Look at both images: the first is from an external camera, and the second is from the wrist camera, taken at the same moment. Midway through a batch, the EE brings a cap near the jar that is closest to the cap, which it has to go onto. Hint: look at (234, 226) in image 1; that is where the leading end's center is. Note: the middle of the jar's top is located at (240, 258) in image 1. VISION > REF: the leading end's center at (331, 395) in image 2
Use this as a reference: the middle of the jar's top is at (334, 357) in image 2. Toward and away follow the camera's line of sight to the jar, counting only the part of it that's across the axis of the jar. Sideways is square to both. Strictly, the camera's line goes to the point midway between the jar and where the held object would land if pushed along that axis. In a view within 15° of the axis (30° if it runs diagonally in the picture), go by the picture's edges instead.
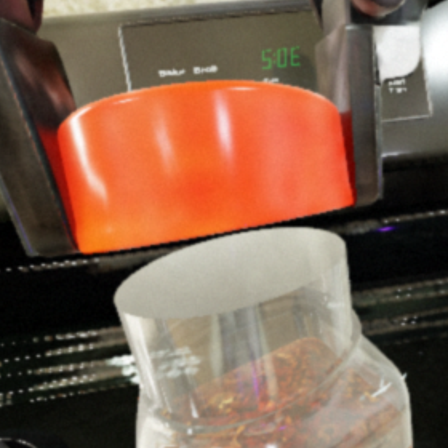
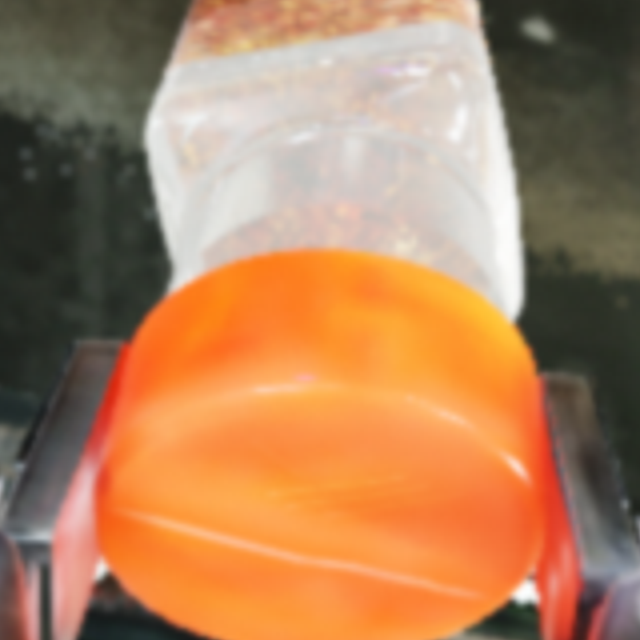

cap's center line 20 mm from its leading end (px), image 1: (218, 138)
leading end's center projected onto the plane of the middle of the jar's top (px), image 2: (333, 358)
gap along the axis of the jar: 7.8 mm
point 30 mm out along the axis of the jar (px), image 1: (212, 126)
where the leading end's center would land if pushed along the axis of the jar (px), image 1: (241, 257)
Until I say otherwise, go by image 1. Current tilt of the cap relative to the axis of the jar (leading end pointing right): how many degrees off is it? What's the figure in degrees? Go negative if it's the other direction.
-1
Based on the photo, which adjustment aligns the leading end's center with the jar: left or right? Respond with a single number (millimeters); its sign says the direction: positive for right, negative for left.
-0.2
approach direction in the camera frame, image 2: [-0.02, -0.42, 0.91]
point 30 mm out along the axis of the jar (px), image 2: (327, 520)
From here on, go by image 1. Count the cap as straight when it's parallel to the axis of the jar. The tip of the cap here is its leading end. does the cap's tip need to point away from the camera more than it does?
yes
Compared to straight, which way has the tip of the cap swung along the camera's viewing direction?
Toward the camera
